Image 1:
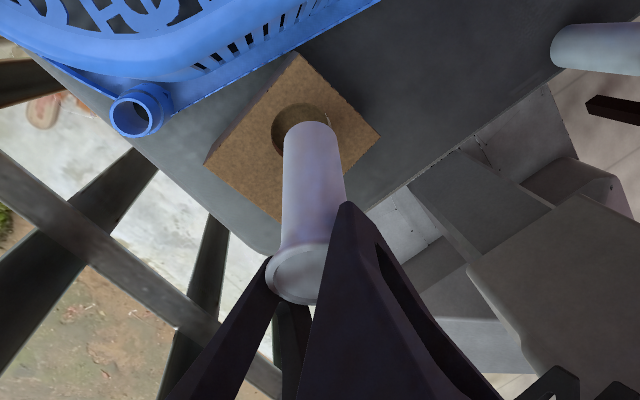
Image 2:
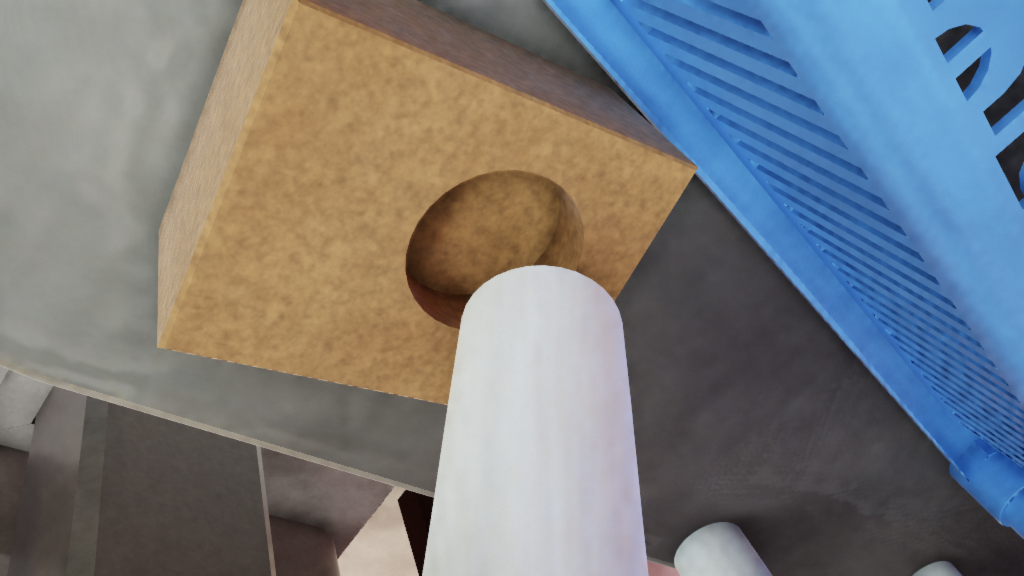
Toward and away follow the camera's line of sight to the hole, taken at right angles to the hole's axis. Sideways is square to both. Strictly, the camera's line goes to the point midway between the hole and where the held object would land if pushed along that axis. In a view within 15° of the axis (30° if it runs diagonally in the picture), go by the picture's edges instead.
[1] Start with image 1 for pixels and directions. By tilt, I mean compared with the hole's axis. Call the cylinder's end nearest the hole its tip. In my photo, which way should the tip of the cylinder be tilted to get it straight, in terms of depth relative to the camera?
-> Away from the camera

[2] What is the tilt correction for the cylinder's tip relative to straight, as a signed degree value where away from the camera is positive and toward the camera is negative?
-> +18°

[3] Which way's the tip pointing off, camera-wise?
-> Toward the camera.

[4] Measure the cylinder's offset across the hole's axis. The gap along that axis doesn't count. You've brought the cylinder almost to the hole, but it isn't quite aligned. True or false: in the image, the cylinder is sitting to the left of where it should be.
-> False

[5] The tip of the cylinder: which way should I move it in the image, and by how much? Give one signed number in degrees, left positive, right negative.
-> 11°

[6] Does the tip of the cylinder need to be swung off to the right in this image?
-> No.

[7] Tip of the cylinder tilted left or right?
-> Right
